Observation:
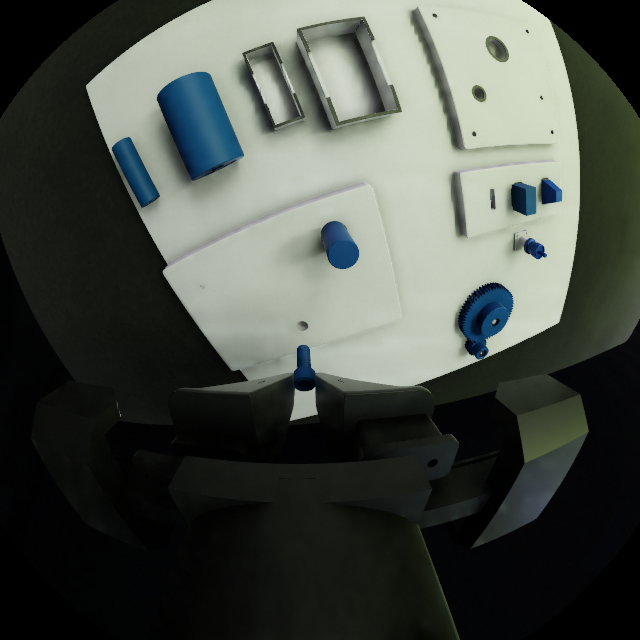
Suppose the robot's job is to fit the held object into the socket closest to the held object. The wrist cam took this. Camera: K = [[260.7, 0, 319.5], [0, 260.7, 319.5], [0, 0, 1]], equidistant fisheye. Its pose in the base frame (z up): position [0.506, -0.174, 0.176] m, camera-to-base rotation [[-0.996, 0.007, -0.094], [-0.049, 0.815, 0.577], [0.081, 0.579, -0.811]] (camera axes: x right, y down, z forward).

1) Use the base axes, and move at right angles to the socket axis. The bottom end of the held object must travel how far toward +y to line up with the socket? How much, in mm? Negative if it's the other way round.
7.9

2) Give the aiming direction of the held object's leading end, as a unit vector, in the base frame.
[-0.01, -0.01, -1.00]

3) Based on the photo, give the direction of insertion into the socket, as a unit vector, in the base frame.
[0.00, 0.00, -1.00]

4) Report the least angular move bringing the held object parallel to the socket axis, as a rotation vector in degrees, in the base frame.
[1, 0, 0]

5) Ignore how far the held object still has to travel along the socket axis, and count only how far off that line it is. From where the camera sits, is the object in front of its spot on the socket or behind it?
in front

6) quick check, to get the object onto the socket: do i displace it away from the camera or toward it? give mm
away from the camera, 7.9 mm

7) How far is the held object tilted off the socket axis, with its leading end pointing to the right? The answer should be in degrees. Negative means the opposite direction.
0.4

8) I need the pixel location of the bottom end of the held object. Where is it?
(303, 349)

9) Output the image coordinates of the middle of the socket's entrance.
(301, 326)

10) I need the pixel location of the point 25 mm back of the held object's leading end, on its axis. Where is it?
(304, 379)

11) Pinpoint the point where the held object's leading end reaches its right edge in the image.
(309, 349)

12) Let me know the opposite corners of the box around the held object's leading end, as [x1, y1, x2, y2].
[296, 344, 309, 354]

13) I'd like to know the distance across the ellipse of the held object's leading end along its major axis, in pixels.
13 px

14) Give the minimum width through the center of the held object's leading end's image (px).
10 px

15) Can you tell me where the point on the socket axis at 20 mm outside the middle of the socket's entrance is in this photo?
(302, 343)

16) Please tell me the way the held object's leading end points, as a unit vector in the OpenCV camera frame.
[-0.07, -0.59, 0.81]

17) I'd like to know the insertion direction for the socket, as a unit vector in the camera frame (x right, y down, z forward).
[-0.08, -0.58, 0.81]

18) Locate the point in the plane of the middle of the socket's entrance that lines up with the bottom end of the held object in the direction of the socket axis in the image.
(301, 317)
